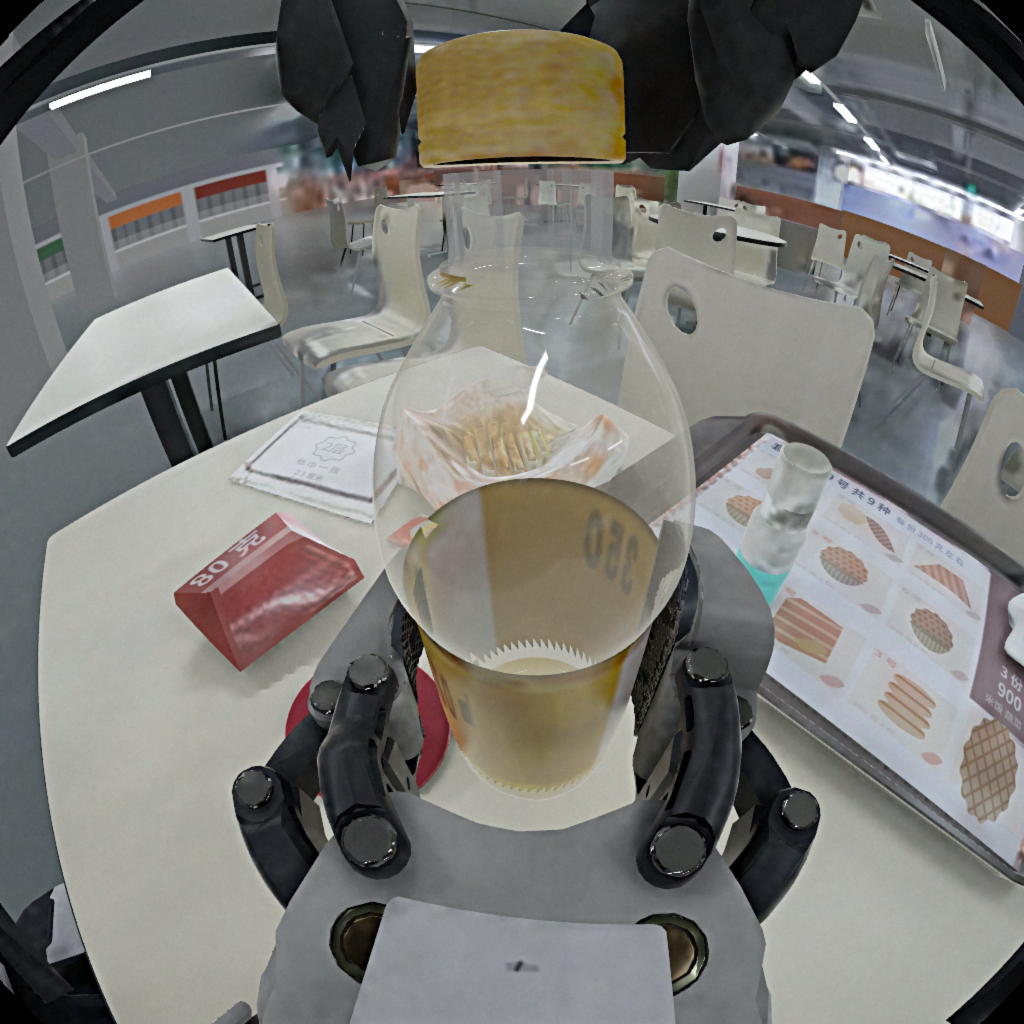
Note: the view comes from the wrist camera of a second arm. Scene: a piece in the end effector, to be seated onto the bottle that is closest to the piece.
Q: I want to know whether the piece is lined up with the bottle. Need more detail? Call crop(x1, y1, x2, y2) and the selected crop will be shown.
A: crop(360, 0, 710, 350)
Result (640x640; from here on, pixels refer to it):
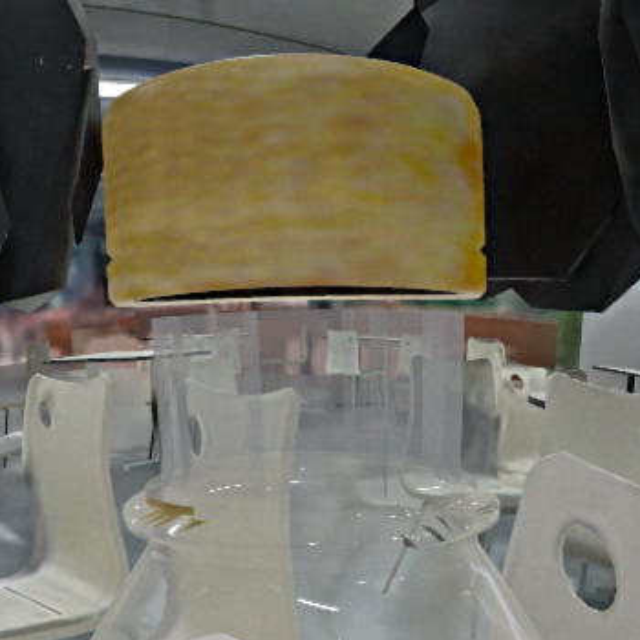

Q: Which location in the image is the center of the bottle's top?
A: (305,308)

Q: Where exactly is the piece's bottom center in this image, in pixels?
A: (297,294)

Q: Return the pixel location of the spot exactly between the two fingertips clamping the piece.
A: (290,299)

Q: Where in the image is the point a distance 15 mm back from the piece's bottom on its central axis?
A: (291,122)

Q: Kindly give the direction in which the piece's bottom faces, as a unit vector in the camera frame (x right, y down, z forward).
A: [0.04, 0.77, 0.64]

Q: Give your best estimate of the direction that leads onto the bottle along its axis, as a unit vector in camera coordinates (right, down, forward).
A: [0.03, 0.75, 0.66]

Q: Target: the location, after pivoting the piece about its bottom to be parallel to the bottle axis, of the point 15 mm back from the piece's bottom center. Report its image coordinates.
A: (293,121)

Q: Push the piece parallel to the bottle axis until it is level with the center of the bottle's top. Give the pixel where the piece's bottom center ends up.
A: (297,308)

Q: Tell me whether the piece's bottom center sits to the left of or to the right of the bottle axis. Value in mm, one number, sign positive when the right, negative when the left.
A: -0.6

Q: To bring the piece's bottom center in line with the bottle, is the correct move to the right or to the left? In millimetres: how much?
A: right, 0.6 mm

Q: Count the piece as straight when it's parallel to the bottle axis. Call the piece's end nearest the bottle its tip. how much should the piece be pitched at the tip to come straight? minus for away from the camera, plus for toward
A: -2°
